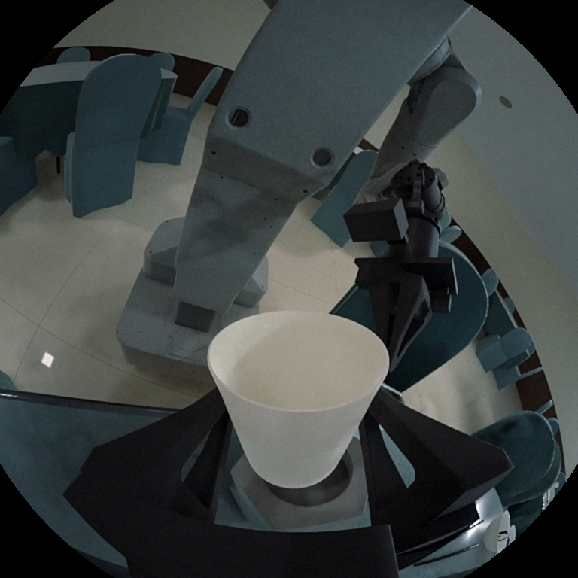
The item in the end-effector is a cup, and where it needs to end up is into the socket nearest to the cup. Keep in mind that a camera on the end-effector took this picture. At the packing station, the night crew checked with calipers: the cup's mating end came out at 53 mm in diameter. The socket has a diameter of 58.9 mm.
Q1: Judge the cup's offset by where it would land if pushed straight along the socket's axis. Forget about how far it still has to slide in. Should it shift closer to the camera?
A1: No
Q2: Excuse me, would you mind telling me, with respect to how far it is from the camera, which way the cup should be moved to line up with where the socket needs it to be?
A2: Farther from the camera
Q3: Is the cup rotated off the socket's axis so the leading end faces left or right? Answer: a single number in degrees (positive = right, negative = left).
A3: 0
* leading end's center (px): (293, 451)
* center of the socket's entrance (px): (307, 465)
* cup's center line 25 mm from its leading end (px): (294, 424)
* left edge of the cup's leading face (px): (249, 445)
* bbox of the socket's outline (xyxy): [260, 432, 353, 506]
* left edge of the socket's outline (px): (261, 461)
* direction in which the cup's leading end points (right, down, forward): [-0.02, 0.95, 0.30]
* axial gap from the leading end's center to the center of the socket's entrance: 24.1 mm
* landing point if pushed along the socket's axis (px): (292, 470)
